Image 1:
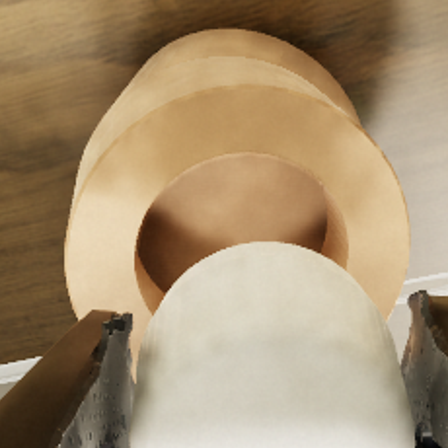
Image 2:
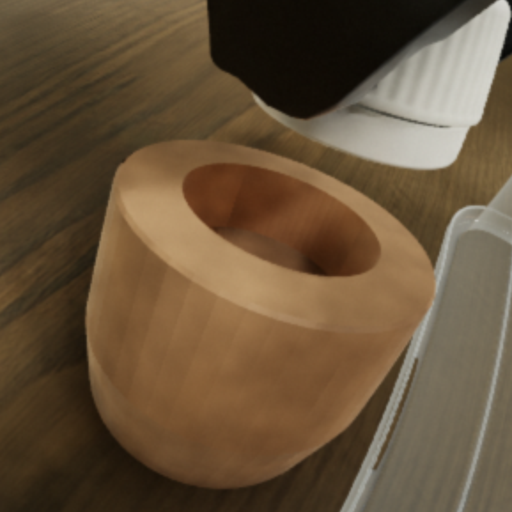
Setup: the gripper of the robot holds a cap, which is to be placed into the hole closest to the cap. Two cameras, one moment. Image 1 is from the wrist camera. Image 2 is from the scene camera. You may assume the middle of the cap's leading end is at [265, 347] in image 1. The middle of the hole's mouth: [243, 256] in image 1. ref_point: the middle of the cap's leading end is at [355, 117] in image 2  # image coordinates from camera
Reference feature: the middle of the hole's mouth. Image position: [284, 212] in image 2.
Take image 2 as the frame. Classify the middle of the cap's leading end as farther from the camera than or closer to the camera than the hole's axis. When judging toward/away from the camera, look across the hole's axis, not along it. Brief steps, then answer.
Image 2: leading end at [355, 117], hole at [284, 212]
Image 1: leading end at [265, 347], hole at [243, 256]
Let g be the gap along the axis, d the offset away from image 2's camera, and s the offset to the right in image 2
s ≈ 4.3 mm
In image 2 it looks 15.3 mm out along the axis: 0.92 g + 0.4 d - 0.01 s = 15.3
In image 1 it looks -1.1 mm across the axis (right is positive): 0.98 d + 0.18 s = -1.1
Solving: g = 17.5 mm, d = -1.9 mm
So: Closer
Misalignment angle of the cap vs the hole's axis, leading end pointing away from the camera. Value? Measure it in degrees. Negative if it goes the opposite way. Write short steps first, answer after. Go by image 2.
If it were straight, the cap would be seen about 80° from end-on
It's seen about 73° from end-on
Its tail end leans 80 - 73 = 7° closer to the camera, so its leading end points farther from the camera
So: 7
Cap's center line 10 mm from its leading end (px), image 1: [268, 393]
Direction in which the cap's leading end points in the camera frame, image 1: [-0.01, -0.22, 0.98]
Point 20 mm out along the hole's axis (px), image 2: [333, 86]
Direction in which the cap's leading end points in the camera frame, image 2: [-0.19, 0.85, 0.48]
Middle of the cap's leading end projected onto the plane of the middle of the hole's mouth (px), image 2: [309, 228]
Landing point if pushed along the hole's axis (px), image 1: [245, 286]
